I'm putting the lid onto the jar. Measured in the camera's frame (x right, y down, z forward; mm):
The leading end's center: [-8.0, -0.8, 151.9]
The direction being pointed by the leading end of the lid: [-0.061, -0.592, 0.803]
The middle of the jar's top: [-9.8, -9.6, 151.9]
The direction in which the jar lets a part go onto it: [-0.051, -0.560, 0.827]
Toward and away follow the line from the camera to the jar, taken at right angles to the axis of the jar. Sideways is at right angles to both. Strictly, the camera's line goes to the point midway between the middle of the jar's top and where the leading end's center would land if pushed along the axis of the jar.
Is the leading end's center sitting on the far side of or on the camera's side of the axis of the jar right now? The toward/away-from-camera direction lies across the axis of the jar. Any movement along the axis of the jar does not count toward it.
far side
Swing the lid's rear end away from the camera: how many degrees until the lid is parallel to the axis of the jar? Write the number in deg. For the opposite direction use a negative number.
-2
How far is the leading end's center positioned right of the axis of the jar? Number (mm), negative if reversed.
1.7
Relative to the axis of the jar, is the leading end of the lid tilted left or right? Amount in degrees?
1° left
